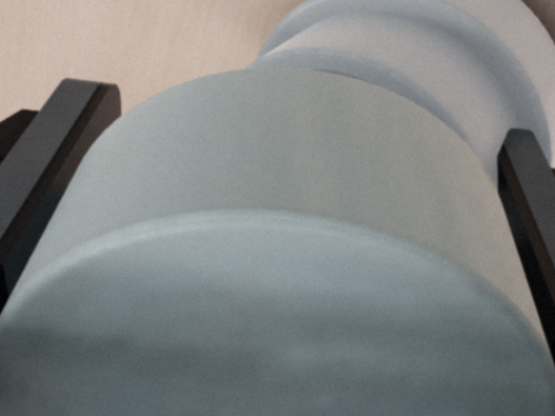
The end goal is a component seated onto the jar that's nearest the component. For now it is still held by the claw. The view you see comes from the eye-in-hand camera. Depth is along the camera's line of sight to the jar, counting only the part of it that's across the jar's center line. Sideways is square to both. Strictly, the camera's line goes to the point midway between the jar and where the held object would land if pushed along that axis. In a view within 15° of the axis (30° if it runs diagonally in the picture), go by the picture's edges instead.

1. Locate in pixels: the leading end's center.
(283, 258)
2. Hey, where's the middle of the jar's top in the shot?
(333, 198)
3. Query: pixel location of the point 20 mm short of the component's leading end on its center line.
(270, 405)
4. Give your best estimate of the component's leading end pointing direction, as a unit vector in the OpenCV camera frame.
[0.05, -0.53, 0.84]
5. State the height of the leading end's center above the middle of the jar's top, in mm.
14.7 mm
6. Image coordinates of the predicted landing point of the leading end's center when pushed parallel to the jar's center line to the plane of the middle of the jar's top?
(334, 200)
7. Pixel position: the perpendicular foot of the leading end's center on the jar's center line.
(281, 256)
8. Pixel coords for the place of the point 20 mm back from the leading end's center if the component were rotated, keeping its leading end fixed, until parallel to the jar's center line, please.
(185, 370)
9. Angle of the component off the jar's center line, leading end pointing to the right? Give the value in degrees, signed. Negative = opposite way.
-25
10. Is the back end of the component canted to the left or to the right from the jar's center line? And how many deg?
right, 25°
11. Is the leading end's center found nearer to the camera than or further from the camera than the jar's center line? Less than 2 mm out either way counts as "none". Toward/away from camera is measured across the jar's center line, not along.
none
